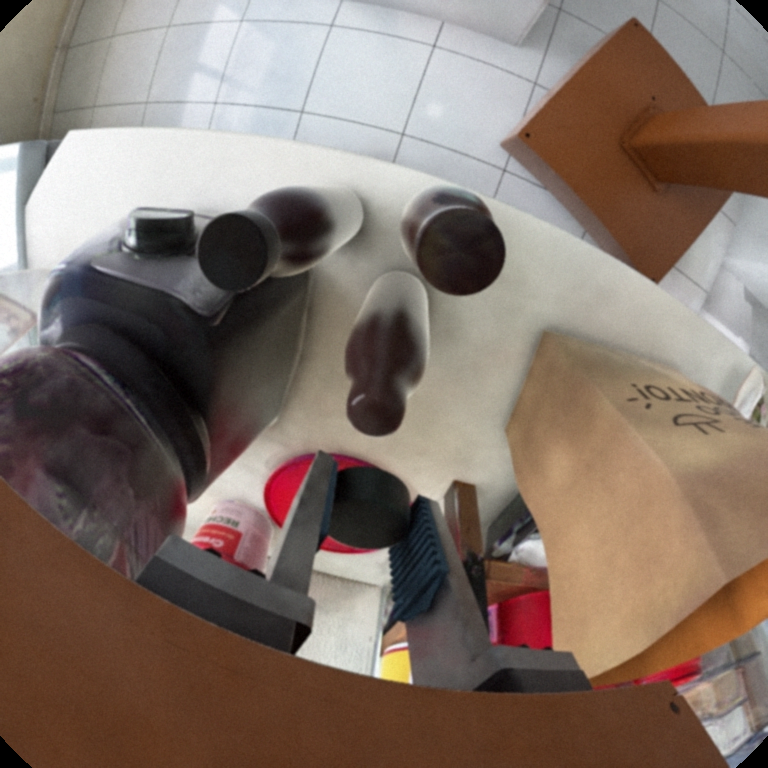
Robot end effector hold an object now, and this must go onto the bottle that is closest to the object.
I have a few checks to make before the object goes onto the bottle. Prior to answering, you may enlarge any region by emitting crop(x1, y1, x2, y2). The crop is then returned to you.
crop(280, 380, 490, 590)
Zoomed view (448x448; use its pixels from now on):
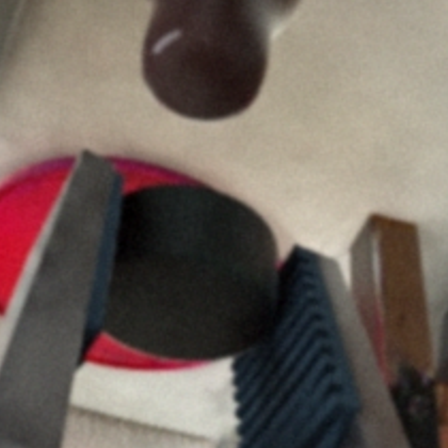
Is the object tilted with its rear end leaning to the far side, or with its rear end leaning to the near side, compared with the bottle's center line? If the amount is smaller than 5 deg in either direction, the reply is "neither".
neither
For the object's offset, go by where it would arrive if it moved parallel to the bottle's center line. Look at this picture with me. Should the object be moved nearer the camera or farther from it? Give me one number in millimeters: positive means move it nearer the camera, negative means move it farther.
+7.0 mm
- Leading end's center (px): [187, 244]
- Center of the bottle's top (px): [200, 83]
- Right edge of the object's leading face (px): [277, 260]
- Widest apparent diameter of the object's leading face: 183 px
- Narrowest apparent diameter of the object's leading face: 114 px
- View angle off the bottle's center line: 37 deg
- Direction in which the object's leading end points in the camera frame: [0.10, -0.54, 0.84]
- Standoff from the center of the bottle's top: 36.8 mm
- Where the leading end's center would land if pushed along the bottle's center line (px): [210, 112]
